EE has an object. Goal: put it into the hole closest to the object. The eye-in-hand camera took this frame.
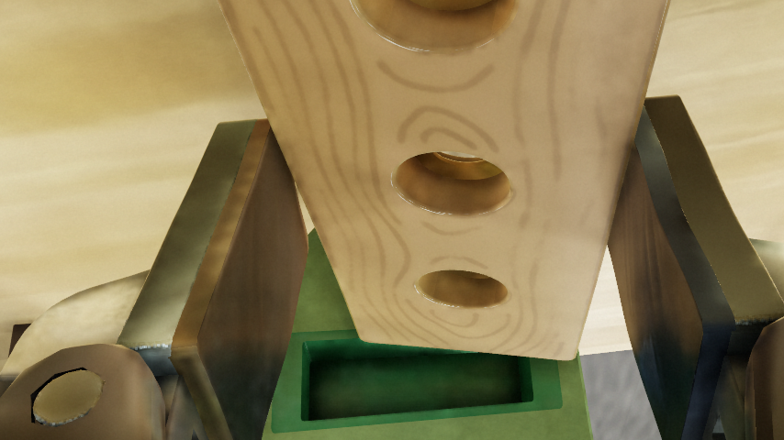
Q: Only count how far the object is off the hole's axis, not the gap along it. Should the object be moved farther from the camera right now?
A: No
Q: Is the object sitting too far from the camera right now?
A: Yes
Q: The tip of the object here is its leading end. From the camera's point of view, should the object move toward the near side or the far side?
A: Toward the near side.
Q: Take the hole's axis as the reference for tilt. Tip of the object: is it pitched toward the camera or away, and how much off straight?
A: Toward, 2°
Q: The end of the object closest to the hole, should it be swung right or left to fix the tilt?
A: It should be swung left.
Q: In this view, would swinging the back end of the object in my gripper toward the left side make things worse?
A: Yes
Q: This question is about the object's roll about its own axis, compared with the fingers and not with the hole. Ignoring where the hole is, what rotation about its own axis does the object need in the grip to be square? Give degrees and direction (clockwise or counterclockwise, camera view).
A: 9° counterclockwise
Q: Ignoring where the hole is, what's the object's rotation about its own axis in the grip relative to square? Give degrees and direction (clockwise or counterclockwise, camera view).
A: 9° clockwise
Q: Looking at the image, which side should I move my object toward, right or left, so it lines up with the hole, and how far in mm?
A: Left, 8.8 mm
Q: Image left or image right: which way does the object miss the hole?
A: Image right
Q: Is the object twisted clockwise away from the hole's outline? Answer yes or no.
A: Yes
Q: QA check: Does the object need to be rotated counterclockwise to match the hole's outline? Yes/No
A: Yes
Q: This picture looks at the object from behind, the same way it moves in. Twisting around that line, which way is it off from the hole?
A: Clockwise.
